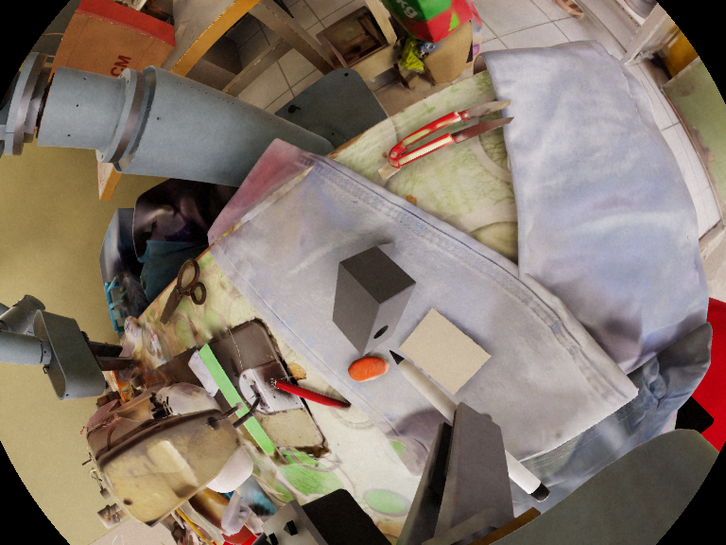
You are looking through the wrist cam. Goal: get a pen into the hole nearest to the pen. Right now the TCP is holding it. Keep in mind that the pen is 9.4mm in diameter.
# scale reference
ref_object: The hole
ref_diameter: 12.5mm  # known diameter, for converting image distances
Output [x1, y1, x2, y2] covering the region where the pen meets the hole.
[340, 310, 440, 410]
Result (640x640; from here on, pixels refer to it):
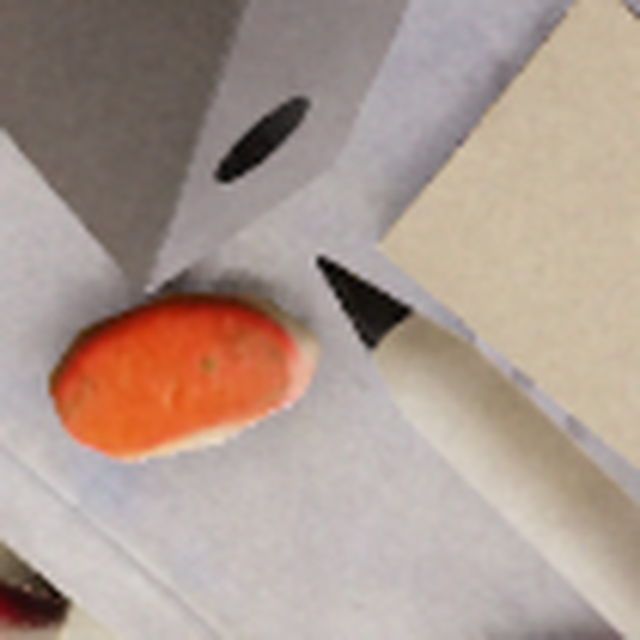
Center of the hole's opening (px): (262,140)
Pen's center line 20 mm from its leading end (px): (453,393)
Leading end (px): (316,255)
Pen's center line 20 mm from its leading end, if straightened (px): (452,401)
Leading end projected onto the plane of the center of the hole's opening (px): (233,165)
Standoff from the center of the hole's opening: 13 mm
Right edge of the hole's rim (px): (309,98)
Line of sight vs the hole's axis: 74.1°
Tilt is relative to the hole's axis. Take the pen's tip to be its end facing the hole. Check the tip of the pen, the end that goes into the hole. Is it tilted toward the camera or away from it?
Away from it
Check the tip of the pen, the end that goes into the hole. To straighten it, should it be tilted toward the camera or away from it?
Toward the camera
